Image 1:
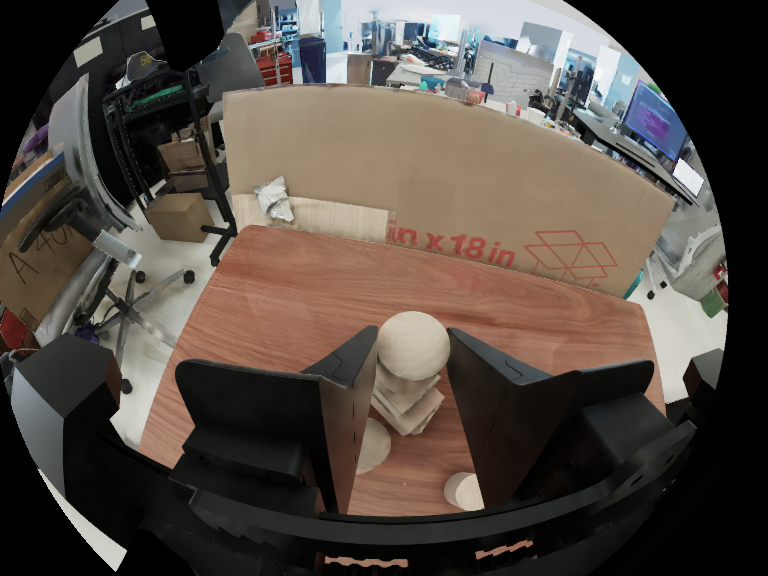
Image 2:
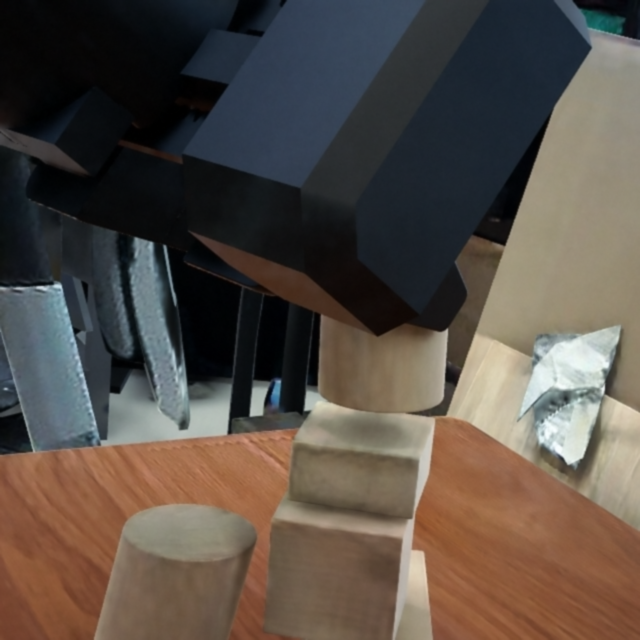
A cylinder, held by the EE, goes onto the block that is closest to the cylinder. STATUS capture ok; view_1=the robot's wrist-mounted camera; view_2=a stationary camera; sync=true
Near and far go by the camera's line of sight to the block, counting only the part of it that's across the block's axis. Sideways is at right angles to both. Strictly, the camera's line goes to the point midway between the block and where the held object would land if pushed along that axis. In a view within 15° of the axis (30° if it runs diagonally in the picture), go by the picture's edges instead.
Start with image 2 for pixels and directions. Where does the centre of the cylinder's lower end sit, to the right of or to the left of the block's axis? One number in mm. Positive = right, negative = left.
+2.5

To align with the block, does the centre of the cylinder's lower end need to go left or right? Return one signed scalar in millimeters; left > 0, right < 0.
+2.5

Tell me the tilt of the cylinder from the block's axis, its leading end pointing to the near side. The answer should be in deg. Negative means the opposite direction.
+1

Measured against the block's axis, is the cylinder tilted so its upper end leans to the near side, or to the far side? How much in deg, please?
Far side, 1 deg

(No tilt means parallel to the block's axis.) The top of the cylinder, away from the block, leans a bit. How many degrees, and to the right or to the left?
2° to the left
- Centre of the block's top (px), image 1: [402, 375]
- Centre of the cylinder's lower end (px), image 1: [406, 366]
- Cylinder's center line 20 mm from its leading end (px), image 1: [411, 352]
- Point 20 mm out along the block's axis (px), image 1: [408, 363]
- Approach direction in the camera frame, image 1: [-0.07, 0.57, 0.82]
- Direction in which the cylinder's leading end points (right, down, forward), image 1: [-0.03, 0.55, 0.83]
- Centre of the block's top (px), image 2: [366, 427]
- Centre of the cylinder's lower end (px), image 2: [380, 394]
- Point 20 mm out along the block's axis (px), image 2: [374, 345]
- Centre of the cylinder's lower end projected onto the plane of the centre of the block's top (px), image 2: [376, 427]
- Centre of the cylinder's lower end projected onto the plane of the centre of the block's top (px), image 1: [404, 371]

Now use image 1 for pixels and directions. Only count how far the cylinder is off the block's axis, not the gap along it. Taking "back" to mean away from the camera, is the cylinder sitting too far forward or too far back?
too far back

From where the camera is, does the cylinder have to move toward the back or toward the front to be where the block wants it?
front
